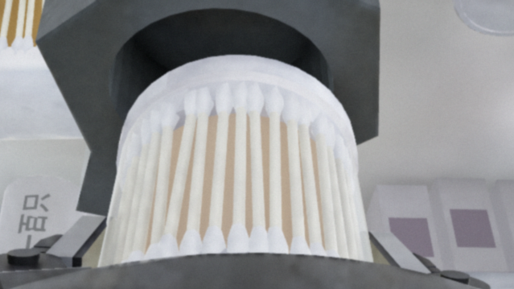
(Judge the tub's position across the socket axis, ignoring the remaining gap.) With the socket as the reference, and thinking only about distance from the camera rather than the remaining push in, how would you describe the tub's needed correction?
Closer to the camera
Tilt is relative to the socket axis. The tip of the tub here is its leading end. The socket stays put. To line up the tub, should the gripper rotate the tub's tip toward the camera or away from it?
Rotate the tip 14° toward the camera.
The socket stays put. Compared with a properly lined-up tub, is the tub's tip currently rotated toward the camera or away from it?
The tip is rotated 14° away from the camera.
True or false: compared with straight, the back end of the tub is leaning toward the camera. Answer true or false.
true
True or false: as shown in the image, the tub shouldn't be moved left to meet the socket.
False
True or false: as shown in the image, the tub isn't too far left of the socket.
True
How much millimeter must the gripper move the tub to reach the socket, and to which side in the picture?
4 mm to the left
